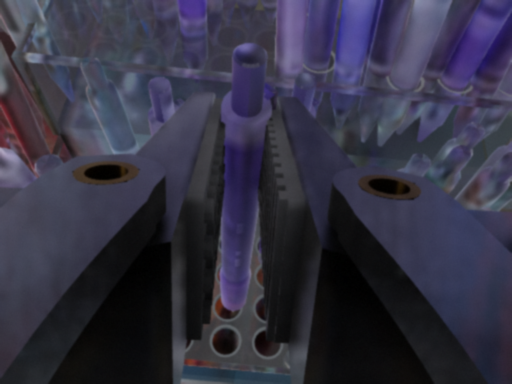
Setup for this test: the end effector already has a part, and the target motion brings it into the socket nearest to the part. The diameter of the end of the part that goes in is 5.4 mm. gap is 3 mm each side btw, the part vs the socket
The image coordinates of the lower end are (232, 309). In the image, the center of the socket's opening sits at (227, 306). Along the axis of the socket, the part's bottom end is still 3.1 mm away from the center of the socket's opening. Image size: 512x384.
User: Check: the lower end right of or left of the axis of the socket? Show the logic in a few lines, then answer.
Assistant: Lower end at (232, 309), socket at (227, 306)
Gap along the axis ≈ 3.1 mm
Pushed straight in, it lands at (232, 311)
Its miss has a component of 5.2 px right
Scale that way ≈ 2.24 px/mm
Offset = 5.2 / 2.24 = 2.3 mm
Answer: Right
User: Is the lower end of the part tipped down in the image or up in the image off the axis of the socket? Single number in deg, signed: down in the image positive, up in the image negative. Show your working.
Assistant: Lower end at (232, 309)
50 mm back along its center line: (235, 267)
If it were straight, that would be at (235, 272)
The difference has a component of 5.2 px up in the image
At about 2.77 px/mm, that's 5.2 / 2.77 = 1.9 mm
Its top leans asin(1.9 / 50) = 2° that way, so its lower end points down in the image
Answer: 2
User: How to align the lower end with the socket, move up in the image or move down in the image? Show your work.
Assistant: Lower end at (232, 309), socket at (227, 306)
Gap along the axis ≈ 3.1 mm
Pushed straight in, it lands at (232, 311)
Its miss has a component of 5.5 px down in the image
Scale that way ≈ 2.23 px/mm
Offset = 5.5 / 2.23 = 2.5 mm
Answer: Up
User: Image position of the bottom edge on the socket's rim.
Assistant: (227, 319)
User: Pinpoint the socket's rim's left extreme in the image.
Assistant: (214, 305)
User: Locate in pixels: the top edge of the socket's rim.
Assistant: (228, 293)
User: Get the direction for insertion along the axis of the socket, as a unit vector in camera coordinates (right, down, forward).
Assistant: [-0.06, 0.48, 0.87]
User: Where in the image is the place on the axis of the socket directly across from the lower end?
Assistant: (227, 304)
